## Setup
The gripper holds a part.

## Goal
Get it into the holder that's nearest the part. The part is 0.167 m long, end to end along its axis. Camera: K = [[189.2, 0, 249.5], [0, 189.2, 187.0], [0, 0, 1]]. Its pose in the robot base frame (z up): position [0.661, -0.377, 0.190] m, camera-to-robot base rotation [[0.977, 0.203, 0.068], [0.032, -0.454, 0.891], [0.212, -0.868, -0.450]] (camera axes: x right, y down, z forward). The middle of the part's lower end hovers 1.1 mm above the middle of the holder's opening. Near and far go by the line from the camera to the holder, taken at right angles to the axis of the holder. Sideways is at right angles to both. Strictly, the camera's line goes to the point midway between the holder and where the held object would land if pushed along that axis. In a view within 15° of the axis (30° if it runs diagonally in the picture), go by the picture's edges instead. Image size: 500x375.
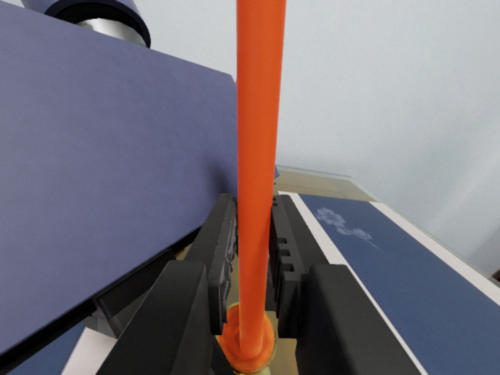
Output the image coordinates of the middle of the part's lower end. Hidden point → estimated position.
[250, 345]
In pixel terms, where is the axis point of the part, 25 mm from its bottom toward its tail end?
[251, 317]
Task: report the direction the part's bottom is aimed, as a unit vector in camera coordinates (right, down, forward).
[-0.01, 0.90, 0.44]
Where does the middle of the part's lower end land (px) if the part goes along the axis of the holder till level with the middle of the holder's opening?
[250, 346]
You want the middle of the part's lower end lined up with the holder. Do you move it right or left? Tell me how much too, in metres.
0.0045 m left
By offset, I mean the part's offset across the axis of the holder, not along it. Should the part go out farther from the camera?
Yes
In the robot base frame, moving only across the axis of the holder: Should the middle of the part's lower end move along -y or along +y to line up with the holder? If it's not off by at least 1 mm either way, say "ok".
+y
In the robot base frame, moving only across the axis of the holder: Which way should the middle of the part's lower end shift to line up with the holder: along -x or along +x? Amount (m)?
0.0022 m -x
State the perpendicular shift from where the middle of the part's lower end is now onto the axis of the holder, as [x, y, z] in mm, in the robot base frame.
[-2.2, 6.4, 0.0]
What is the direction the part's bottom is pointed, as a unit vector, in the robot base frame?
[0.20, -0.02, -0.98]
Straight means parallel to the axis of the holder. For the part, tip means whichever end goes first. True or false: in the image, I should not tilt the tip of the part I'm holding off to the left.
False
